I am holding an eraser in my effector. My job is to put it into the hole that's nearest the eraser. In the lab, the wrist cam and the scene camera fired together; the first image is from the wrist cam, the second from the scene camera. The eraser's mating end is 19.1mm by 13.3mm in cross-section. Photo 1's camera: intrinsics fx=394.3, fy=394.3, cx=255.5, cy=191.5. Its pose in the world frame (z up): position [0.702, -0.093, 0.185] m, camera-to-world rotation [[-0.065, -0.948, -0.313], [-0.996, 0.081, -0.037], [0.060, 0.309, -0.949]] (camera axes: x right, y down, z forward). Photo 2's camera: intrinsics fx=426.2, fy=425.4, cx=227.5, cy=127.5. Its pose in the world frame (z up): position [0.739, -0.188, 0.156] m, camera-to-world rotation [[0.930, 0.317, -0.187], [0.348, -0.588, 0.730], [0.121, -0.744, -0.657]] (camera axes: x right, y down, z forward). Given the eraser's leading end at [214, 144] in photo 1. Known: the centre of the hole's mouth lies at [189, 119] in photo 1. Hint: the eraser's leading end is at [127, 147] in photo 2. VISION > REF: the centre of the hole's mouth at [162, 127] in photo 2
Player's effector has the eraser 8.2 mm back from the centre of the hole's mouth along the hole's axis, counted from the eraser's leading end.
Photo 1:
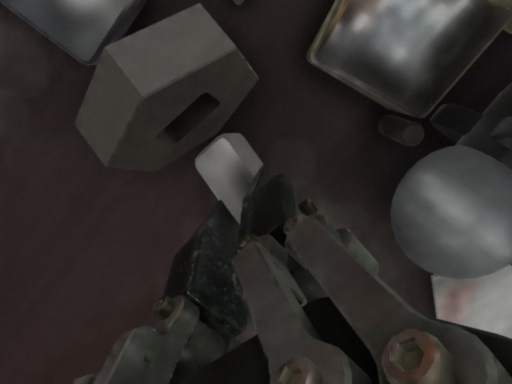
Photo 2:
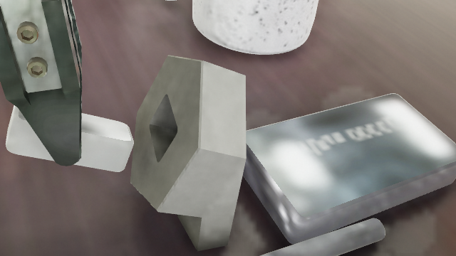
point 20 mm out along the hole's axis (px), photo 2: [112, 115]
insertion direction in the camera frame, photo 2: [0.82, 0.22, 0.53]
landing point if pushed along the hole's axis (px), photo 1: [201, 128]
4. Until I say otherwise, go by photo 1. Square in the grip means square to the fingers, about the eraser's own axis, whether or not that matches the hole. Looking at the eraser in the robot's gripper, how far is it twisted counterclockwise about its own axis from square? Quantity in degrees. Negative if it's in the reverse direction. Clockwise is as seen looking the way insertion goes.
6
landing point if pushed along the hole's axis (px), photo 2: [146, 151]
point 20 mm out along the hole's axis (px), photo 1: [223, 163]
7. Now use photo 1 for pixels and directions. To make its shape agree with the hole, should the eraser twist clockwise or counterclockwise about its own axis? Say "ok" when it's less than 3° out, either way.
clockwise
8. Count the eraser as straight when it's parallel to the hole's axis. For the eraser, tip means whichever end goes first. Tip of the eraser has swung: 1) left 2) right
2
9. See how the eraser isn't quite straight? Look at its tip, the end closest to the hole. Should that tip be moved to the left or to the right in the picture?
Left
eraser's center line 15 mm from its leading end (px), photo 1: [237, 175]
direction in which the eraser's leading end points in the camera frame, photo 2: [0.86, 0.22, 0.47]
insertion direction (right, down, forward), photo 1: [-0.61, -0.78, 0.14]
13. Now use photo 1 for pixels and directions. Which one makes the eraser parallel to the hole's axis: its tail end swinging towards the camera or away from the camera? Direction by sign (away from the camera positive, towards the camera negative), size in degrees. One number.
-3
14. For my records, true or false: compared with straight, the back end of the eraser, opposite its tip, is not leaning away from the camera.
False
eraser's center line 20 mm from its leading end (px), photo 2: [74, 137]
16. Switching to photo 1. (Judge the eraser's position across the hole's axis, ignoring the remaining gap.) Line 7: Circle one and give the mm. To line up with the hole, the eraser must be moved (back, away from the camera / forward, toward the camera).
Forward, toward the camera, 14.2 mm
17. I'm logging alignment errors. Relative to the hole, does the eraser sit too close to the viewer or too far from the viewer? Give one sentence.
It sits too far from the viewer.
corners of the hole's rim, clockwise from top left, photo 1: [153, 138], [205, 90], [221, 103], [175, 144]
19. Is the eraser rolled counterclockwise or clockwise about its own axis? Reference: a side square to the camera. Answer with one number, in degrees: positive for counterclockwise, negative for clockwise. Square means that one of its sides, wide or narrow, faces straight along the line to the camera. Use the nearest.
25
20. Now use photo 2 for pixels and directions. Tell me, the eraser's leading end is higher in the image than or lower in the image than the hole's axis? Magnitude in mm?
10.6 mm lower
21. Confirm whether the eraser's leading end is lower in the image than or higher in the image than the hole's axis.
lower
